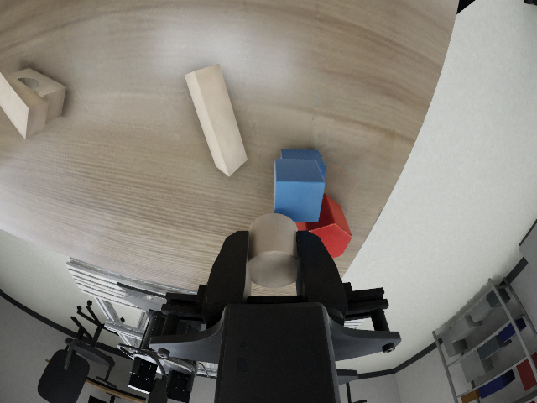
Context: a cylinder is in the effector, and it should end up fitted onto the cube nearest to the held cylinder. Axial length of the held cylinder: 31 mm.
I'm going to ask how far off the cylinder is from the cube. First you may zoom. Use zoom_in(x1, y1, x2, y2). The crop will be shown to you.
zoom_in(200, 140, 390, 330)
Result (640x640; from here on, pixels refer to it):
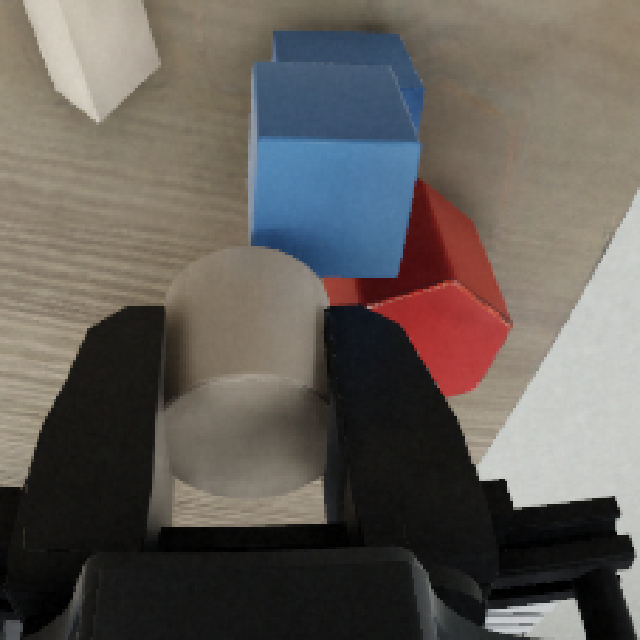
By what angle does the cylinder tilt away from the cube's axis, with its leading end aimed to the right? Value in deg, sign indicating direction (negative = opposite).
0
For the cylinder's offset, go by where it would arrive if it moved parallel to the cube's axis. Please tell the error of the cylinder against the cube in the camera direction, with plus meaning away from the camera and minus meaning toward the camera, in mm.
+16.0 mm
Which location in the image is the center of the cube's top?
[333, 213]
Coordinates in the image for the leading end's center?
[246, 310]
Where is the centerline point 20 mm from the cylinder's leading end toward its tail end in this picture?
[248, 392]
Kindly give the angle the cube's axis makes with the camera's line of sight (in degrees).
36
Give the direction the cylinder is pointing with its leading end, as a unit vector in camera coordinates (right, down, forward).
[0.00, -0.55, 0.84]
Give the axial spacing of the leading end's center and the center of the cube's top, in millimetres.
4.5
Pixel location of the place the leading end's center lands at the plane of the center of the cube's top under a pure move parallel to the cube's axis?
[246, 293]
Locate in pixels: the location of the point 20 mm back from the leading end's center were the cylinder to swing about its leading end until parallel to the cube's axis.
[248, 394]
